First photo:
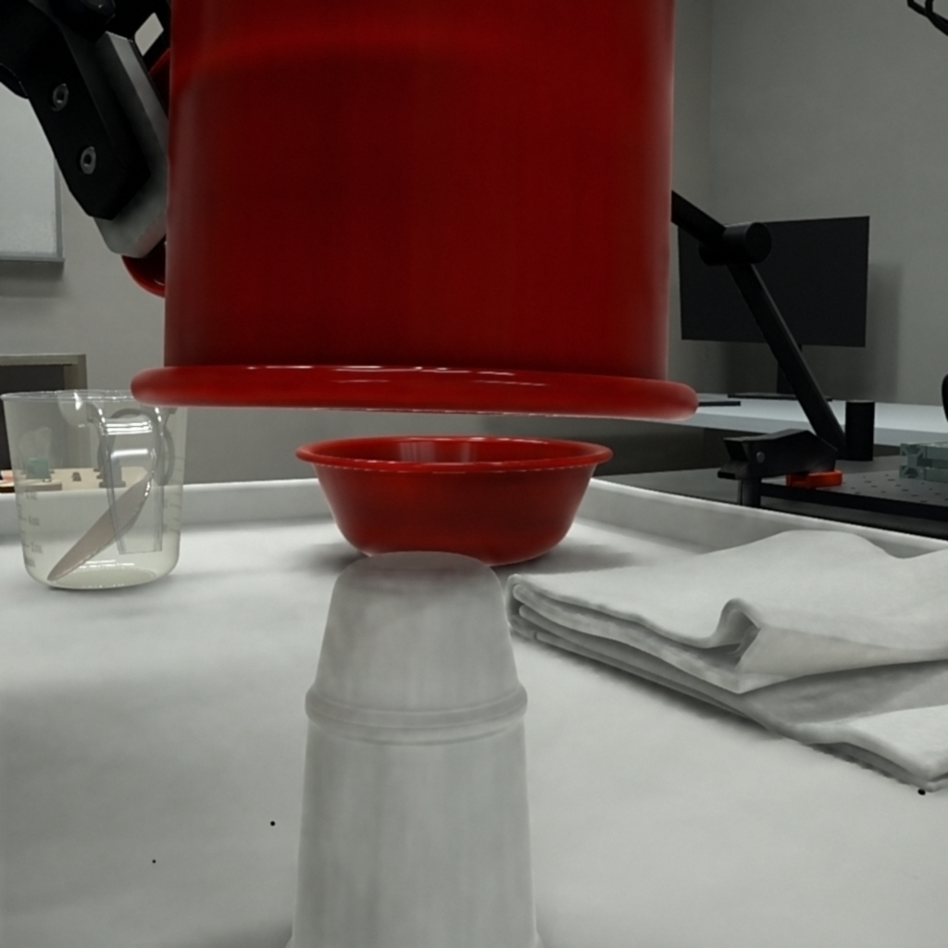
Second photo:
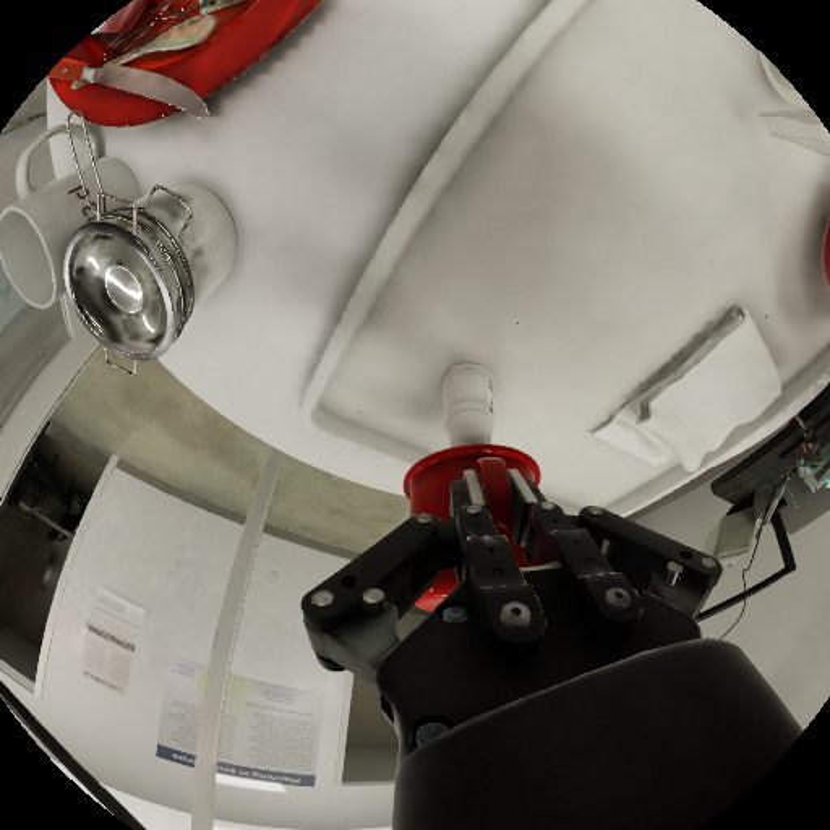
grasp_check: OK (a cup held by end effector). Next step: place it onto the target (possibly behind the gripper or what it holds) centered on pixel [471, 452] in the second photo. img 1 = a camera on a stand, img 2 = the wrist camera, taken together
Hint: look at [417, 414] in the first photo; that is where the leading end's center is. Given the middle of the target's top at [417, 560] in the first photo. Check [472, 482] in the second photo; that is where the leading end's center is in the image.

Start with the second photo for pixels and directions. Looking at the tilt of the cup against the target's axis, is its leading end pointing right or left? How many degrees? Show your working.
Leading end at [472, 482]
10 mm back along its center line: [473, 495]
If it were straight, that would be at [472, 495]
The difference has a component of 1.0 px right
At about 1.53 px/mm, that's 1.0 / 1.53 = 0.7 mm
Its back end leans asin(0.7 / 10) = 4° that way, so its leading end points left
=> 4° left
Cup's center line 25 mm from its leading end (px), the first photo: [420, 262]
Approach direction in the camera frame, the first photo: [0.00, 0.99, 0.10]
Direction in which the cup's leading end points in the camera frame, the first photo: [-0.03, 1.00, 0.05]
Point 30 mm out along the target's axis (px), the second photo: [471, 489]
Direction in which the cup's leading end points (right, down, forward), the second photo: [0.01, -0.75, 0.66]
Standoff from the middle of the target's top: 24.6 mm
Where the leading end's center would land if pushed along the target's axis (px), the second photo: [471, 452]
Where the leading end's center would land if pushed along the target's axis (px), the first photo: [417, 560]
